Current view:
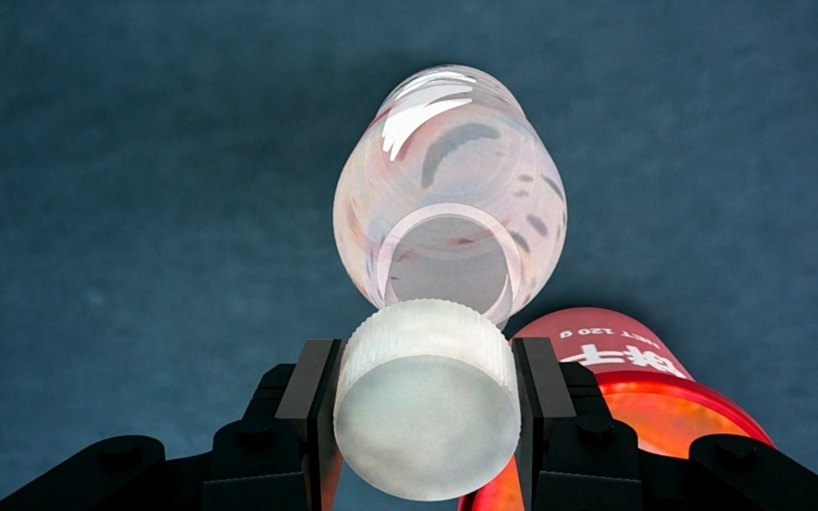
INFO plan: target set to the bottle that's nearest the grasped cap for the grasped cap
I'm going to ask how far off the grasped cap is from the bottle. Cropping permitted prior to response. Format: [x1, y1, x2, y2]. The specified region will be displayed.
[190, 150, 550, 510]
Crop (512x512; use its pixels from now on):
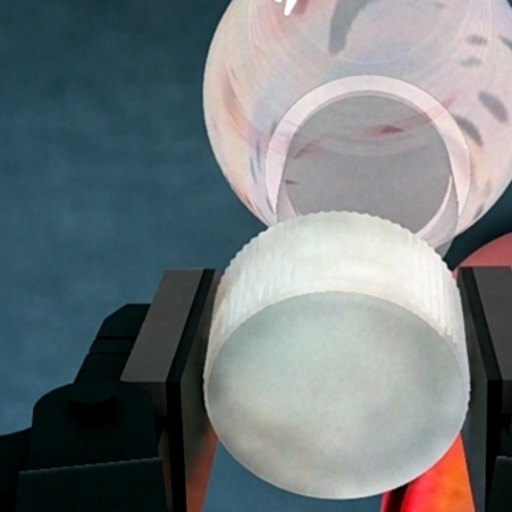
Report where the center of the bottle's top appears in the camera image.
(367, 177)
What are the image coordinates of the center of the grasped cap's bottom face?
(337, 317)
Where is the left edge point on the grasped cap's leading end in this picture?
(213, 313)
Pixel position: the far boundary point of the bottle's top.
(363, 274)
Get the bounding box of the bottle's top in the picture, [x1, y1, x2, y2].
[264, 76, 470, 273]
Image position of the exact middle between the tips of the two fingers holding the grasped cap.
(338, 352)
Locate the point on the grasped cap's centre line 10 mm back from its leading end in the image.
(336, 362)
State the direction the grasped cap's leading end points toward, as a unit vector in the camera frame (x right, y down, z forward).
[0.03, -0.45, 0.89]
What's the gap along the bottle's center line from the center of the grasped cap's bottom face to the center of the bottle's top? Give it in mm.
34 mm
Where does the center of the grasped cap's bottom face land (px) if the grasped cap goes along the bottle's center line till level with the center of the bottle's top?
(343, 231)
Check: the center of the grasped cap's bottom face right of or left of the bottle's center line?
left
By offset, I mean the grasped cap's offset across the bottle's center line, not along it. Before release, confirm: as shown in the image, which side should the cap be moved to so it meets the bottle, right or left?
Right
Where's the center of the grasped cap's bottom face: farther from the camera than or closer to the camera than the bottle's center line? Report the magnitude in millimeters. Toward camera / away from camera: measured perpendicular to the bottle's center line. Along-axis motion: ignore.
9 mm farther
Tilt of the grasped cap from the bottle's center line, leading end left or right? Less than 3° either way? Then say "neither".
neither
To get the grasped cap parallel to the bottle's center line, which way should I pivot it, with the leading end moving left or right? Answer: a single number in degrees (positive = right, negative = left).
1
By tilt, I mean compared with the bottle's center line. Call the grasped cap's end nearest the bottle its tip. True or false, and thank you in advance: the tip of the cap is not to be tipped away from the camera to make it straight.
False
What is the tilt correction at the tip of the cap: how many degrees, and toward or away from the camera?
11° away from the camera
